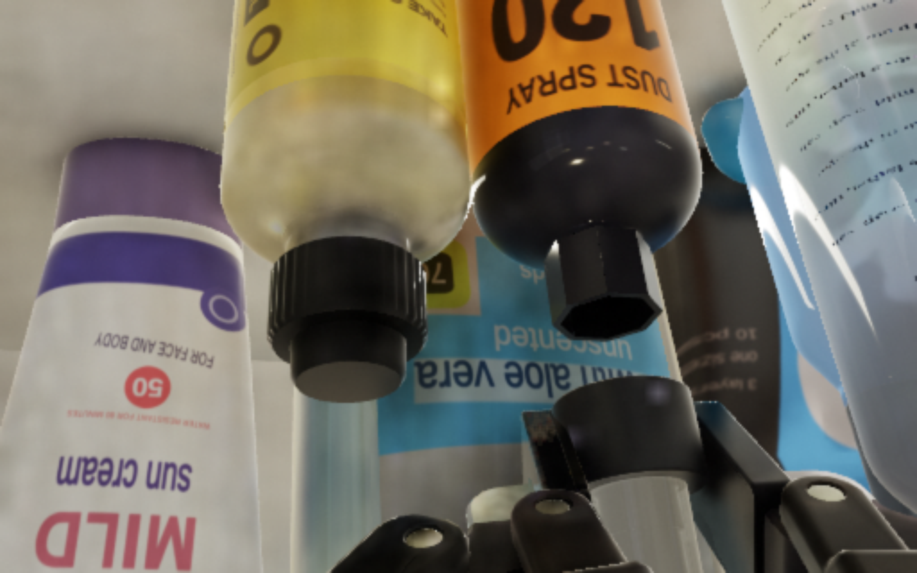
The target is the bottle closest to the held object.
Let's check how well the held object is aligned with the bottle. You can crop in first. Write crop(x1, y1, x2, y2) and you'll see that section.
crop(410, 173, 810, 573)
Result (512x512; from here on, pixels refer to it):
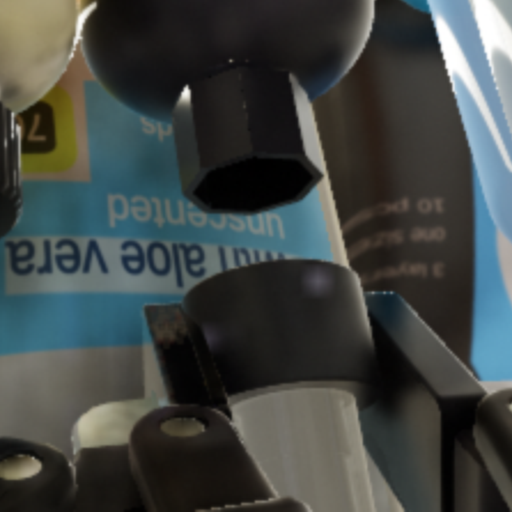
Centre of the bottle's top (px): (253, 185)
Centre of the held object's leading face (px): (268, 291)
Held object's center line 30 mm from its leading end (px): (306, 502)
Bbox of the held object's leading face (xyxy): [180, 256, 358, 322]
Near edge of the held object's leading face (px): (262, 258)
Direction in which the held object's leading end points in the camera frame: [-0.08, -0.87, 0.49]
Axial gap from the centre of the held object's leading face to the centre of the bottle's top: 14.2 mm
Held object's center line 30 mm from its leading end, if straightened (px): (305, 502)
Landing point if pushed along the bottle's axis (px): (253, 205)

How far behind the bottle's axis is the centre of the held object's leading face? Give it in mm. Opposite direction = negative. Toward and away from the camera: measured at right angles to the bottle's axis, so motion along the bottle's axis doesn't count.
6.8
